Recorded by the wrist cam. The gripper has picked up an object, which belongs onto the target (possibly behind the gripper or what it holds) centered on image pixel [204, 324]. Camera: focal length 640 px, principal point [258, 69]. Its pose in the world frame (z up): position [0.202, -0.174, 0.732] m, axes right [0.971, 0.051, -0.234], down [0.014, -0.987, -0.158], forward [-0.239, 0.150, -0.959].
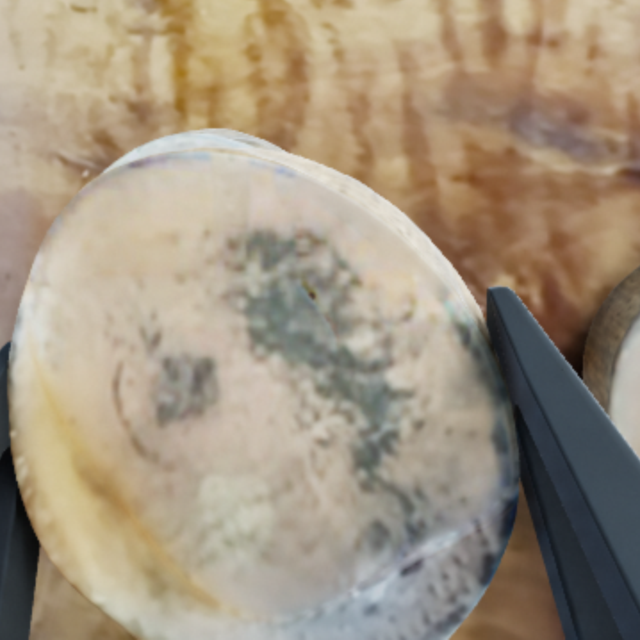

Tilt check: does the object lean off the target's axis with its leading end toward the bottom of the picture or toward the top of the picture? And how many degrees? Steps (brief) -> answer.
Leading end at [273, 351]
10 mm back along its center line: [266, 370]
If it were straight, that would be at [260, 367]
The difference has a component of 2.2 px toward the bottom of the picture
At about 6.53 px/mm, that's 2.2 / 6.53 = 0.3 mm
Its rear end leans asin(0.3 / 10) = 2° that way, so its leading end points toward the top of the picture
Answer: 2° up
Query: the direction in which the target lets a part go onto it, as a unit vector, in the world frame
[0.00, 0.00, -1.00]
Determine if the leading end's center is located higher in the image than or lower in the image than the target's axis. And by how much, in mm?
1.9 mm lower
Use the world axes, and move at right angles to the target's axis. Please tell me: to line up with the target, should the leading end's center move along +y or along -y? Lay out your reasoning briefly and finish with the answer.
Move right ≈ -15.7 mm, along [1.00, 0.05, 0.00]
Move toward the bottom of the picture ≈ -1.9 mm, along [0.05, -1.00, 0.00]
y: -15.7 × 0.05 + -1.9 × -1.0 = 1.1 mm
Answer: +y
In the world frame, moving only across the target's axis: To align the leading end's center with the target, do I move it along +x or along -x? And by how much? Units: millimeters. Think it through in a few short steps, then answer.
Move right ≈ -15.7 mm, along [1.00, 0.05, 0.00]
Move toward the bottom of the picture ≈ -1.9 mm, along [0.05, -1.00, 0.00]
x: -15.7 × 1.0 + -1.9 × 0.05 = -15.8 mm
Answer: 15.8 mm -x
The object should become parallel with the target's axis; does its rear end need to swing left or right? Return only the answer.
left
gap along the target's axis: 8.7 mm
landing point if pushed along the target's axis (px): [283, 339]
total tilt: 6°
